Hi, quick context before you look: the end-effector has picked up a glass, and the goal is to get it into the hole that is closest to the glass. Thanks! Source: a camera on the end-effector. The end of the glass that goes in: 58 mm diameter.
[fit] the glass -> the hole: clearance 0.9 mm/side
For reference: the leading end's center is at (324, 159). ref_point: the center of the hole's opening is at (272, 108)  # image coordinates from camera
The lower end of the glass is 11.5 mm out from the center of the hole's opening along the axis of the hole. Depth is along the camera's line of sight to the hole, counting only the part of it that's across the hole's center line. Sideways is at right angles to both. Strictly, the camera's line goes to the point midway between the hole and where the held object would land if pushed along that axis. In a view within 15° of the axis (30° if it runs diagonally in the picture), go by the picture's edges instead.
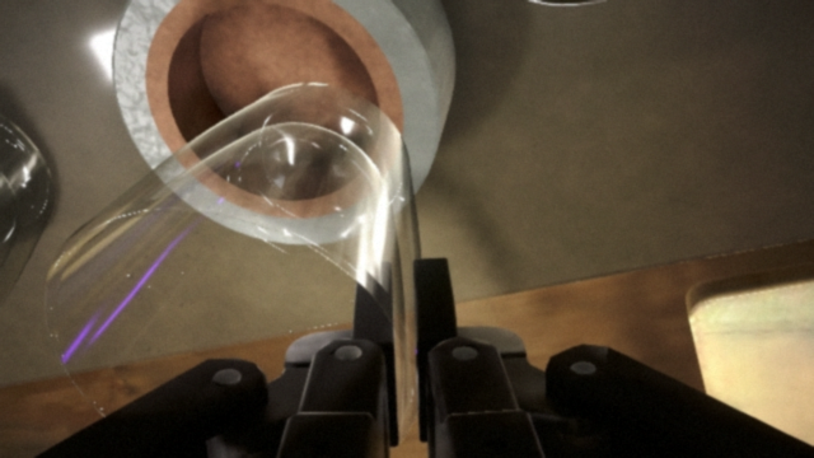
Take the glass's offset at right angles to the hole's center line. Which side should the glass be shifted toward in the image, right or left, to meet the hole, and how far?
Left, 18.6 mm
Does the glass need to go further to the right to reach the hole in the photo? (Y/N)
N
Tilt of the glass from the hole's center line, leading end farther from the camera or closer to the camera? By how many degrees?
Closer, 2°
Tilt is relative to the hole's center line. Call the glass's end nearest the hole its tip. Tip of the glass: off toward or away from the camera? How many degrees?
Toward, 2°
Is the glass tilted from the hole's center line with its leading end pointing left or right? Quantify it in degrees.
Left, 1°
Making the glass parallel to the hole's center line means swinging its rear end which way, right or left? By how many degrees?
Left, 1°
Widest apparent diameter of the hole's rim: 224 px
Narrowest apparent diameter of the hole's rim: 184 px
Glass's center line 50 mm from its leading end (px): (268, 281)
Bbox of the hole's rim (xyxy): [167, 2, 380, 200]
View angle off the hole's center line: 33°
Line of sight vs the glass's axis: 36°
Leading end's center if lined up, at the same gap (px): (259, 128)
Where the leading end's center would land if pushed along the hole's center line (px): (334, 138)
